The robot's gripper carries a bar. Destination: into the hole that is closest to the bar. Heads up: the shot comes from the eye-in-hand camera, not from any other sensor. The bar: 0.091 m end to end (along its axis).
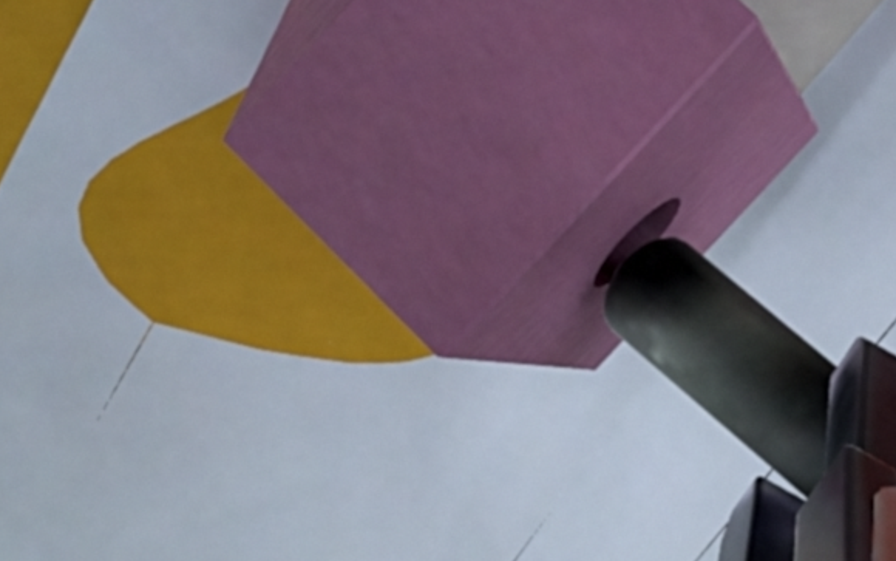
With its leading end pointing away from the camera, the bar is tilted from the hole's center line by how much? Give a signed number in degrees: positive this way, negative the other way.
6
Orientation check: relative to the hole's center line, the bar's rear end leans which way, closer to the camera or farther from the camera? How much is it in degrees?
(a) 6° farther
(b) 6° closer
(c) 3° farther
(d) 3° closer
b
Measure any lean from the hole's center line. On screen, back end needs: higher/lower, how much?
Lower, 4°
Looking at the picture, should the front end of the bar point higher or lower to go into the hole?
higher
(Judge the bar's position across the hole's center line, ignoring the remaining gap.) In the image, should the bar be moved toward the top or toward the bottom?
Top
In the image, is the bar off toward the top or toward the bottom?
Bottom
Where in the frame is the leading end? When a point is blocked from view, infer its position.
(625, 265)
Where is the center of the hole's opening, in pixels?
(637, 242)
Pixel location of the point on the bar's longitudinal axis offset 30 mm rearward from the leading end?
(793, 408)
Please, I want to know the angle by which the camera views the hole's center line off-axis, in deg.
77°
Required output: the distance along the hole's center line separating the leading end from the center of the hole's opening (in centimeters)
0.1 cm
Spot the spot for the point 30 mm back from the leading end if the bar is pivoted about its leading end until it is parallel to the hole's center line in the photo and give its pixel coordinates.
(786, 420)
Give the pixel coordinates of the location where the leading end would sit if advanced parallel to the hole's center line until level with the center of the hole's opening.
(619, 260)
